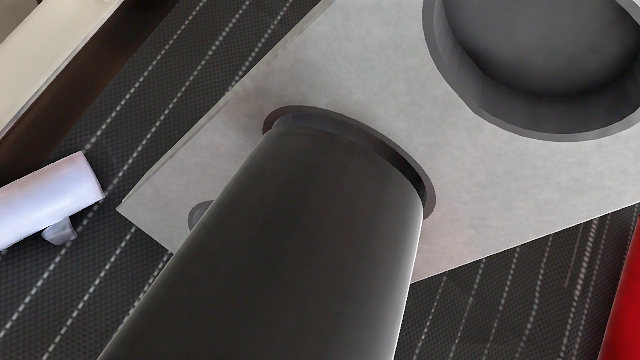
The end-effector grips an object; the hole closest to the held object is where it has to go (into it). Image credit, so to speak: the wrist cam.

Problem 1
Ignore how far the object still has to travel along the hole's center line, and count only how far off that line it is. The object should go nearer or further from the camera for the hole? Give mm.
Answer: Further, 4.1 mm.
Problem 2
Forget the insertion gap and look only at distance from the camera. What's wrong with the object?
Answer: Too close to the camera.
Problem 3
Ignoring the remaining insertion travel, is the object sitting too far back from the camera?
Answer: No.
